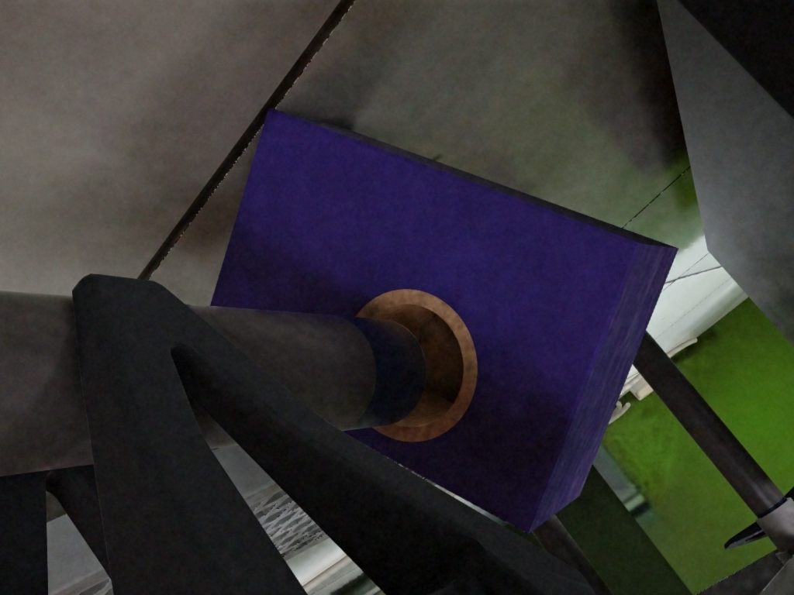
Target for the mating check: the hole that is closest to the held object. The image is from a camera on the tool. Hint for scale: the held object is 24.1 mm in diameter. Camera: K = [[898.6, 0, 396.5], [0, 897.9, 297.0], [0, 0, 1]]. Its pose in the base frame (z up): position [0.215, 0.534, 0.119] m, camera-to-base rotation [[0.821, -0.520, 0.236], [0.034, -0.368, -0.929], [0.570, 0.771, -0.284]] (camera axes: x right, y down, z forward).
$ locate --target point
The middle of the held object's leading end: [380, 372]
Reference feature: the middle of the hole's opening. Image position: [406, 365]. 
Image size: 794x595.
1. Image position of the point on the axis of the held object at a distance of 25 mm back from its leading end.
[317, 373]
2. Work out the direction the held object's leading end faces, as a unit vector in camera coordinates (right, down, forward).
[0.49, 0.06, 0.87]
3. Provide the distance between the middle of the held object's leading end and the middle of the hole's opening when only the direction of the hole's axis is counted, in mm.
7
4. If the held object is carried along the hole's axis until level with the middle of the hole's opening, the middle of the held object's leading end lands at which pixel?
[395, 369]
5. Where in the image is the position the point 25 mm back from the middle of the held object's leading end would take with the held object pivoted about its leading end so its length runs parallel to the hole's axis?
[320, 384]
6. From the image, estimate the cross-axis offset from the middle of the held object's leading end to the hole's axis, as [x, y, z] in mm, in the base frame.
[2.3, 1.8, 1.2]
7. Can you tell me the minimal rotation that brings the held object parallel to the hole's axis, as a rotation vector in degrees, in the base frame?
[4, 3, 2]
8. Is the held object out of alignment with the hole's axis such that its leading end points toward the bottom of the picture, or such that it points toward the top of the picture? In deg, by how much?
5° down
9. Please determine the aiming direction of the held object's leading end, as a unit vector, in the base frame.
[0.58, -0.81, 0.08]
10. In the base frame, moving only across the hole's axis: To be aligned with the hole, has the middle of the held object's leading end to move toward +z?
Yes
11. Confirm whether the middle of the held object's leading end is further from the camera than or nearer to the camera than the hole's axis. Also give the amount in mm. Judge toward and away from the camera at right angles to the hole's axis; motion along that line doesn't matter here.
3 mm further
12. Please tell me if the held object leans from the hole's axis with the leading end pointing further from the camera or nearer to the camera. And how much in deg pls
0°
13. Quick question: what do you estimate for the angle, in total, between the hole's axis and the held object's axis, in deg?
5
